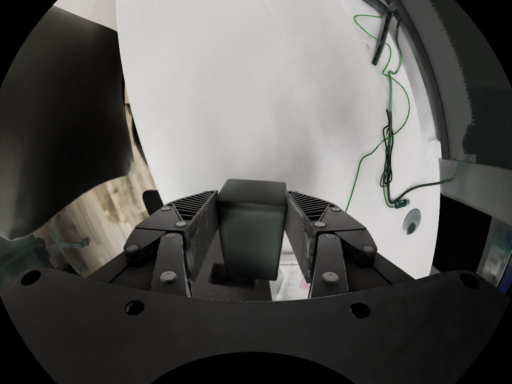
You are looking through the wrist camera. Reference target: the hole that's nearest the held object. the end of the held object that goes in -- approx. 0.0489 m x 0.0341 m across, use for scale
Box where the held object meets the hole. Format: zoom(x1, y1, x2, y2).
zoom(130, 110, 330, 310)
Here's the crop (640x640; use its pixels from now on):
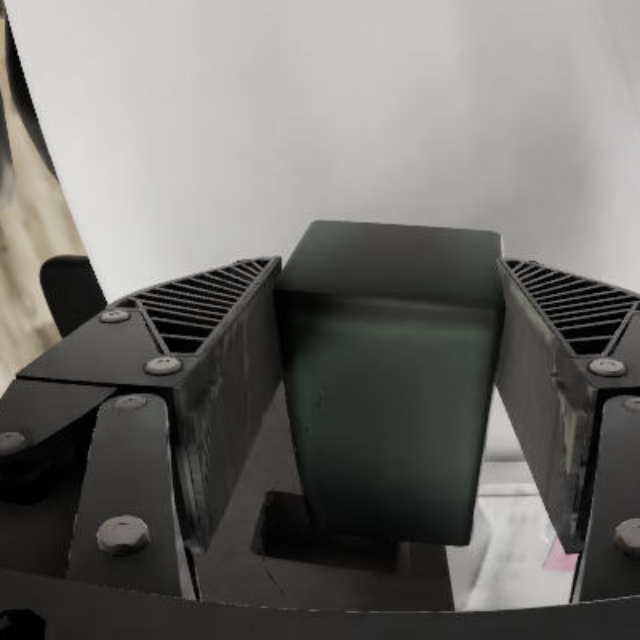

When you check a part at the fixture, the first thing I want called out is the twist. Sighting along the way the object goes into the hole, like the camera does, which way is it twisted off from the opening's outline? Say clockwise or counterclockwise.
clockwise

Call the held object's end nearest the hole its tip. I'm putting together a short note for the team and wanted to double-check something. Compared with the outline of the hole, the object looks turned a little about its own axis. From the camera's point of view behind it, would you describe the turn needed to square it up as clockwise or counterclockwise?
Counterclockwise
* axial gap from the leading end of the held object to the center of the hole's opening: 19.6 mm

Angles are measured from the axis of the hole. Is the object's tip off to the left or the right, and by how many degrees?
The right, 8°

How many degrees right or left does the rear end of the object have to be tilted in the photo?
8° right.

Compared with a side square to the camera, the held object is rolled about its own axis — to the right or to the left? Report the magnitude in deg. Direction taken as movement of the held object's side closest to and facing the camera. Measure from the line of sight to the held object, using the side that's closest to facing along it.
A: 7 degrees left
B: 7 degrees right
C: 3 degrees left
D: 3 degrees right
A
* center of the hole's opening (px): [333, 531]
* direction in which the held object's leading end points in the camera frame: [-0.01, 0.86, 0.52]

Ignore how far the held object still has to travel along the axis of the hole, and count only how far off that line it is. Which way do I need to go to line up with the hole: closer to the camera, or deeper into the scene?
Deeper into the scene.

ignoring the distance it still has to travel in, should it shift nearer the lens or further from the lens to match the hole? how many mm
further from the lens, 2.5 mm

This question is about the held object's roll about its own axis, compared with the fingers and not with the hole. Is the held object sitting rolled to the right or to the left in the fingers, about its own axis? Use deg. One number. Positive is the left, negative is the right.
8

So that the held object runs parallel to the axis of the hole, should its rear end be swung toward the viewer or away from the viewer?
away

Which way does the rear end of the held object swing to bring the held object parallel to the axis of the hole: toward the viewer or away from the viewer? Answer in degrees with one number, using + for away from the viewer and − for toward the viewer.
18
